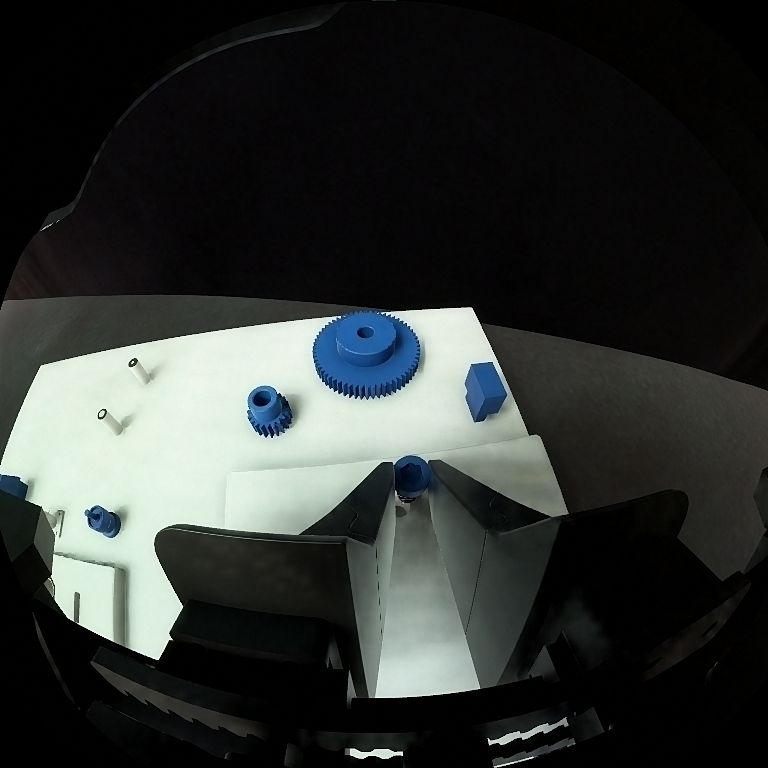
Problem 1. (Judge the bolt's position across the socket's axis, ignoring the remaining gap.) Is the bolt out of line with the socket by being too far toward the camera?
No
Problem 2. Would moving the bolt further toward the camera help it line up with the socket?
Yes
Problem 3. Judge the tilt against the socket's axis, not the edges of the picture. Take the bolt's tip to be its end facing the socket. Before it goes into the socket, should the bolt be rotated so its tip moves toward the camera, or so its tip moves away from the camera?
It should be rotated so its tip moves toward the camera.
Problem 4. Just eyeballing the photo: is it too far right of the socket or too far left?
It's too far right.
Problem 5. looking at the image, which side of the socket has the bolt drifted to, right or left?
right
